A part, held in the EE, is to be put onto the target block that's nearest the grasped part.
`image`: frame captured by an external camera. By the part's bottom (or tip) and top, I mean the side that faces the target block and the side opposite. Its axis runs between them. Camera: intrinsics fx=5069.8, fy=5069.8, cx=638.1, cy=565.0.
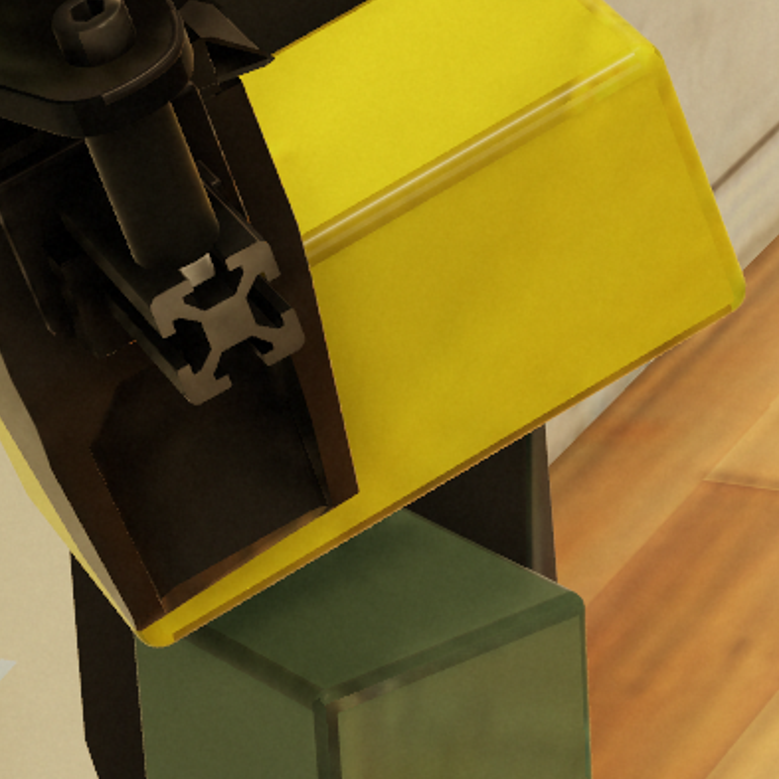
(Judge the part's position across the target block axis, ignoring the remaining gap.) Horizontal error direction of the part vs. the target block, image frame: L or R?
R
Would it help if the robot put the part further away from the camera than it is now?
No
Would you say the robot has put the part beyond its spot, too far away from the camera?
Yes
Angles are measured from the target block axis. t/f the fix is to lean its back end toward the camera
false
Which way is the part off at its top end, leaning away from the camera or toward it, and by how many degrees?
Toward the camera, 15°
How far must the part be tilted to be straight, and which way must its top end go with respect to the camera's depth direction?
15 degrees, top end away from the camera
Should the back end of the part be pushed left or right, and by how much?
Right, 16°
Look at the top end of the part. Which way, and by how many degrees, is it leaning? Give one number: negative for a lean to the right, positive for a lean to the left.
+16°
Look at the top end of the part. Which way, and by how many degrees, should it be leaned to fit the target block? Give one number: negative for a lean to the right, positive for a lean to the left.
-16°
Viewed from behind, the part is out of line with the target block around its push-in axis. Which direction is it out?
Clockwise
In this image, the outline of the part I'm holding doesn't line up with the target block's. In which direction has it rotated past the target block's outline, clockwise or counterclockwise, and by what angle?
Clockwise, 14°.
